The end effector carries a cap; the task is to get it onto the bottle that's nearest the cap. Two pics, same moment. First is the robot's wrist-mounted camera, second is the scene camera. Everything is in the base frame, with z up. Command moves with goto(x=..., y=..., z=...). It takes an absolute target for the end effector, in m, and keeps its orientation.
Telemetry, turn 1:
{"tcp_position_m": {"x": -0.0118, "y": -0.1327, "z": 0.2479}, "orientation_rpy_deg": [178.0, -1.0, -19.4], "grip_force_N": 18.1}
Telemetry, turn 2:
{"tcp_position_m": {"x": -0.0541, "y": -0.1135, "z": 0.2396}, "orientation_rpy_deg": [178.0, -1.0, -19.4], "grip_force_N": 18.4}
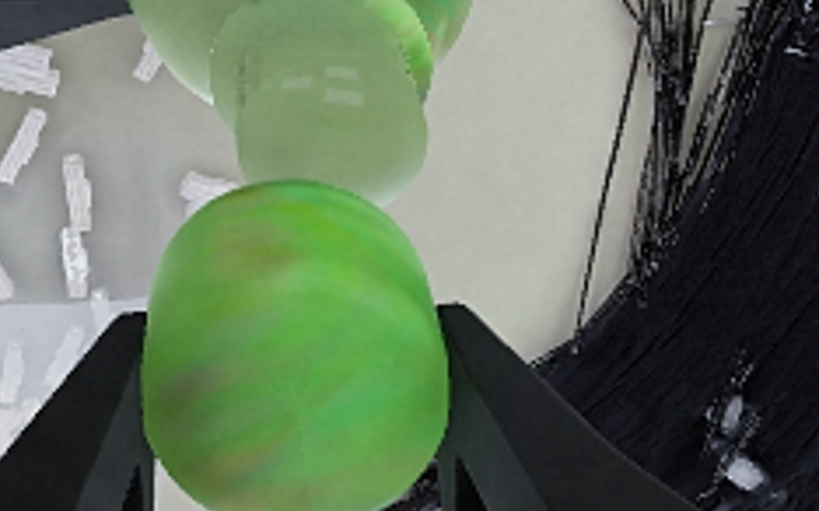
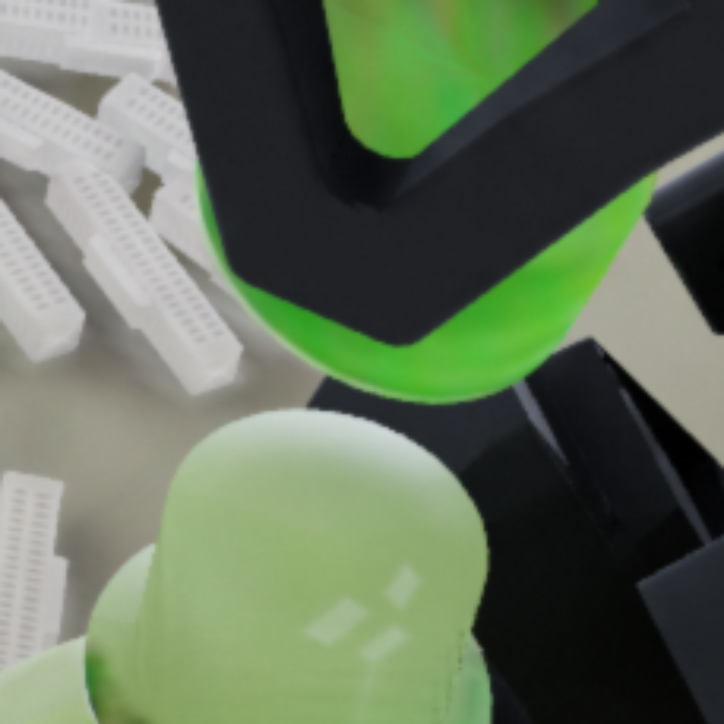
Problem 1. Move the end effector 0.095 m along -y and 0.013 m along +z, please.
goto(x=-0.0541, y=-0.2085, z=0.2526)
